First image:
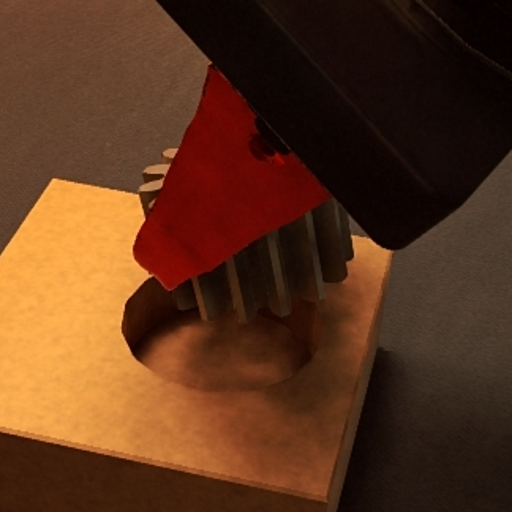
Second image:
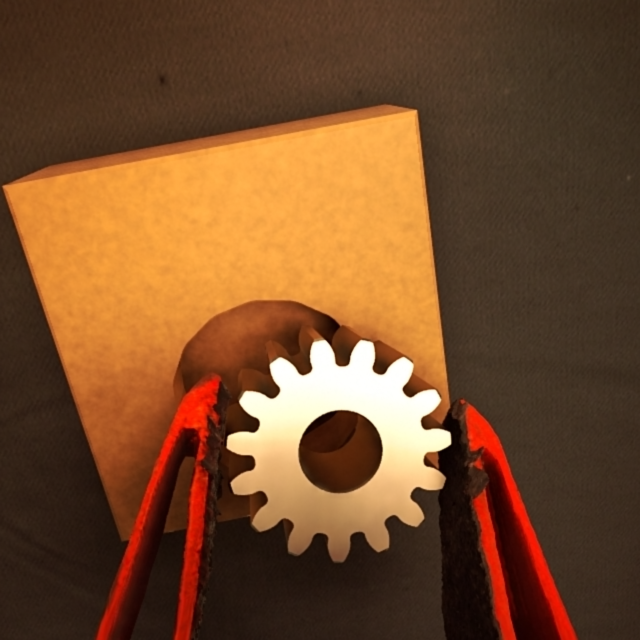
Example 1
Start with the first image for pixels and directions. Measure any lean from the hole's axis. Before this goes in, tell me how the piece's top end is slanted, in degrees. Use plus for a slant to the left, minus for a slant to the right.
+13°

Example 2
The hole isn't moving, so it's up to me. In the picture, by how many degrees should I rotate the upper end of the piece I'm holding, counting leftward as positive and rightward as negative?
-13°

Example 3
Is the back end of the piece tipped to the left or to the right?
left

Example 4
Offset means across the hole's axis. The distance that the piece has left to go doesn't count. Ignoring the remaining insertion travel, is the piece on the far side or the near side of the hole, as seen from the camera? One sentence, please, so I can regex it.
It is on the far side.

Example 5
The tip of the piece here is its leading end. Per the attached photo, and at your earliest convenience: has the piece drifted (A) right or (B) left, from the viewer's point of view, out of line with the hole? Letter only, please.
A

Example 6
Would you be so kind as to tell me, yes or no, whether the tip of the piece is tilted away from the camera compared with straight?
No

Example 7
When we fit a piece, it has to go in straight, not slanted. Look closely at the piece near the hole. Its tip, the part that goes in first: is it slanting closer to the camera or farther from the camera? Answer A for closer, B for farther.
A

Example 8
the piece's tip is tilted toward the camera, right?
yes
